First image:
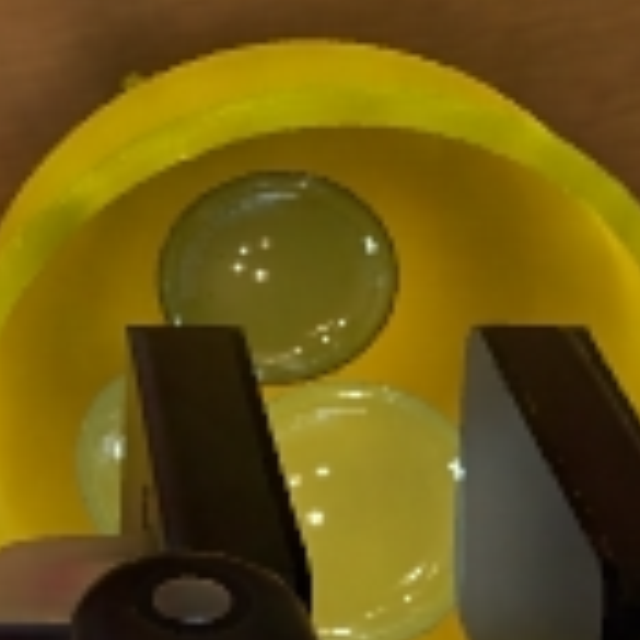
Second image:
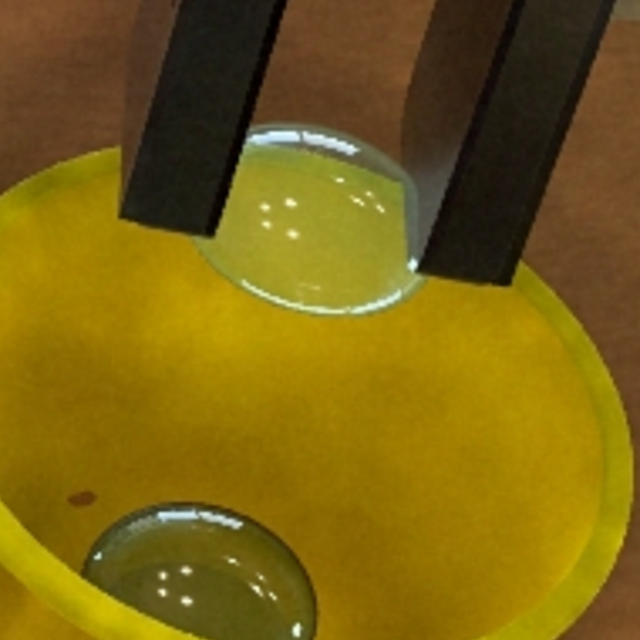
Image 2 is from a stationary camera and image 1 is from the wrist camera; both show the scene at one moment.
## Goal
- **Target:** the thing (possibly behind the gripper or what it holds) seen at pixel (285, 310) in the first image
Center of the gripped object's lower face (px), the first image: (335,505)
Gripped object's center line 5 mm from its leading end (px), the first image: (347,536)
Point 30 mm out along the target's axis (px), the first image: (339,489)
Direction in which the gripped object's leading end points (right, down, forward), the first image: [0.01, -0.31, 0.95]
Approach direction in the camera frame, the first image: [0.02, -0.40, 0.92]
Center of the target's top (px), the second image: (215,555)
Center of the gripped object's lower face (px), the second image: (301,246)
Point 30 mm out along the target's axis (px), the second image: (300,311)
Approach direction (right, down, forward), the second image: [-0.23, 0.63, 0.74]
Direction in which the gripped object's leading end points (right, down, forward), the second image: [-0.25, 0.70, 0.67]
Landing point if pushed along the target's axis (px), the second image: (201,537)
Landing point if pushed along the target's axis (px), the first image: (272,291)
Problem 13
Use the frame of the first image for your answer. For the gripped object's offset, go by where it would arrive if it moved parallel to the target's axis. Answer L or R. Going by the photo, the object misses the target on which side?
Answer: L
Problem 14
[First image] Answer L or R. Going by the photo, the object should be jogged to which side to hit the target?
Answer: R
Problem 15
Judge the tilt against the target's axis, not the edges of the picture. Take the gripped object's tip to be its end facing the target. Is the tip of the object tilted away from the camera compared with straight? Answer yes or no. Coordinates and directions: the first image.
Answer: yes
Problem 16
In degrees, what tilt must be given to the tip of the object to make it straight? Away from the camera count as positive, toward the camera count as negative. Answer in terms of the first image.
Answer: -4.7°
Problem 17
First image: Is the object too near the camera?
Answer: Yes
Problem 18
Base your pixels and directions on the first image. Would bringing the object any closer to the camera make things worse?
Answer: Yes
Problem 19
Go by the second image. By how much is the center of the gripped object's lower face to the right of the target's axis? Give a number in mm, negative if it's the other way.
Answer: -1.6
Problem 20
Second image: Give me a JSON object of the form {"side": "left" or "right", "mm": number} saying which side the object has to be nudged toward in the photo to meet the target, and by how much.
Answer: {"side": "right", "mm": 1.6}
